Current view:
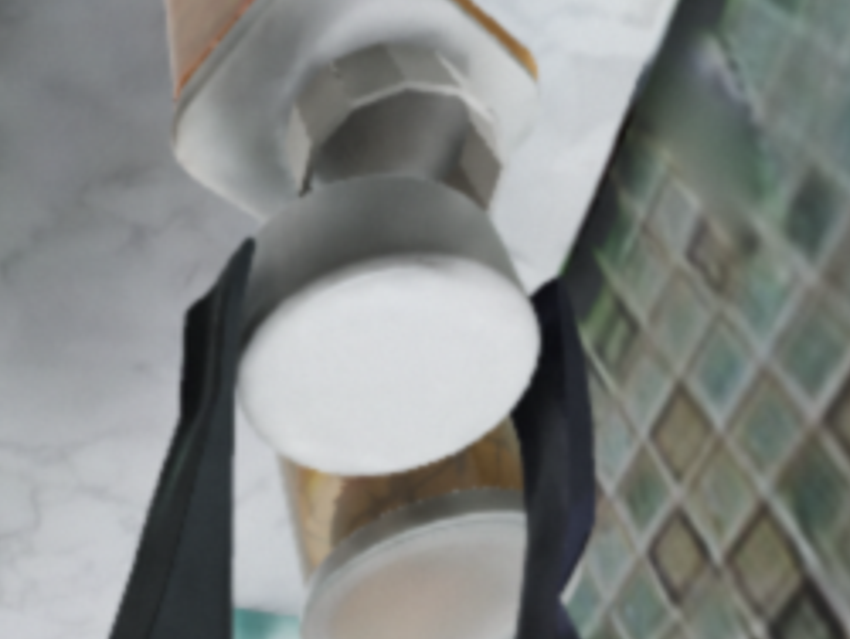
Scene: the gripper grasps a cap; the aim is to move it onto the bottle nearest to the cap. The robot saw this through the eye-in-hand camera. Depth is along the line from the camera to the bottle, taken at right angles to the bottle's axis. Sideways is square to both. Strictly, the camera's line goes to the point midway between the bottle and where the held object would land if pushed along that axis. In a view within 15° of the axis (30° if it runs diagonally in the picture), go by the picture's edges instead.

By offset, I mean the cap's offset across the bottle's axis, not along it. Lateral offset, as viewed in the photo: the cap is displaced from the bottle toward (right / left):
Left
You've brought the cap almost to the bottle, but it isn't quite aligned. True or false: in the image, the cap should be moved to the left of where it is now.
False
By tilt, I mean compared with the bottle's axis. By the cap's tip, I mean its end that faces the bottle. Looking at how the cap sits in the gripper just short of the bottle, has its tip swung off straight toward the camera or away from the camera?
Its tip has swung 2.4° toward the camera.
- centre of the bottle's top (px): (407,180)
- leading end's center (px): (367,288)
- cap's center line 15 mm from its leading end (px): (386,357)
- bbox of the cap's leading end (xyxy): [226, 168, 502, 386]
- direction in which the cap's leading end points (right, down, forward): [-0.19, -0.61, 0.77]
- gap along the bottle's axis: 23.1 mm
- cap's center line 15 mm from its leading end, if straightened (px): (392,351)
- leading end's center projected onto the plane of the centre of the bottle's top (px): (336,207)
